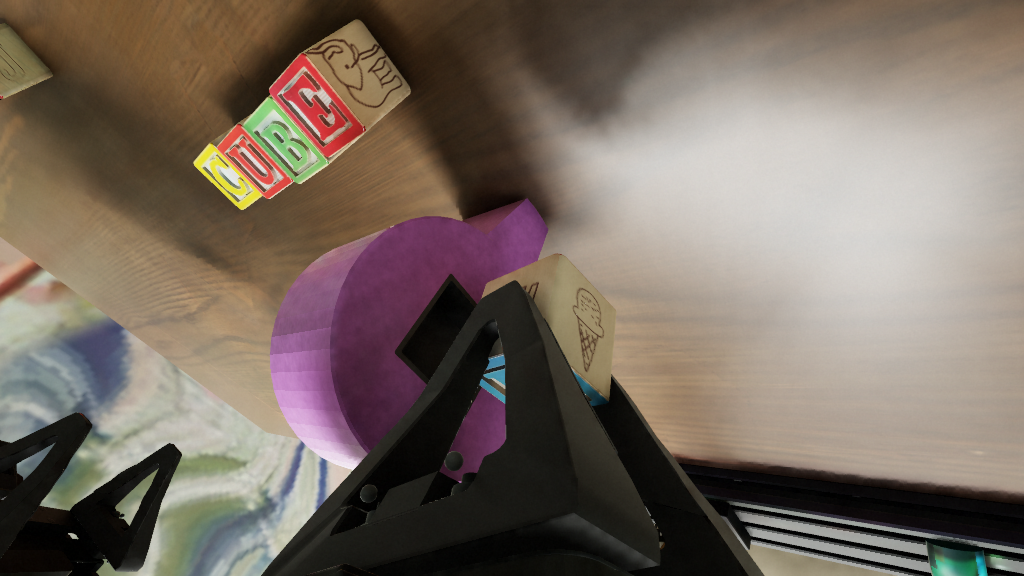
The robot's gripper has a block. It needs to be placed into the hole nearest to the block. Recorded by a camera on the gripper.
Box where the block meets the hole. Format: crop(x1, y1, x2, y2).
crop(270, 170, 620, 520)
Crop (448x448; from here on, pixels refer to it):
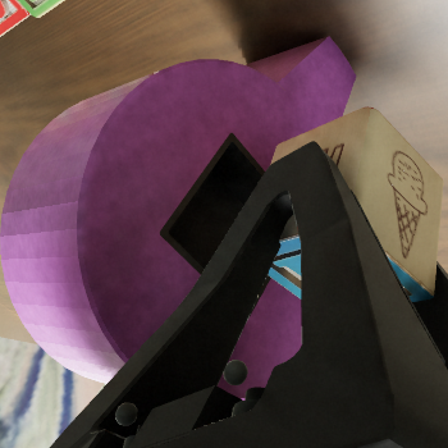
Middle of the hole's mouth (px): (239, 224)
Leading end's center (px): (299, 231)
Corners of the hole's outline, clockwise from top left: (232, 140), (298, 218), (246, 310), (167, 232)
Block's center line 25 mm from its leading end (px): (386, 205)
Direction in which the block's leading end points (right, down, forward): [-0.74, 0.30, 0.60]
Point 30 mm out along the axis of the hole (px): (326, 217)
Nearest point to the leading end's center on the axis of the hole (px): (299, 219)
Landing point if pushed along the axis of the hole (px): (239, 235)
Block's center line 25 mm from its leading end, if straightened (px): (385, 226)
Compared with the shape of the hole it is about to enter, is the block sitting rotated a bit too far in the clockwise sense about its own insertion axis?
No
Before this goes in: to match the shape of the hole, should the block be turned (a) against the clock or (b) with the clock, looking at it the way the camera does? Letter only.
b
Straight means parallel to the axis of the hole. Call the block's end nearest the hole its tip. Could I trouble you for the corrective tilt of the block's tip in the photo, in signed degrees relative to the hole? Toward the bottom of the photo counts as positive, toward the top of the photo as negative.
-10°
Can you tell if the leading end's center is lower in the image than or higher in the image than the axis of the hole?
Lower
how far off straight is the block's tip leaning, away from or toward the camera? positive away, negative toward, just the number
-3°
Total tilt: 10°
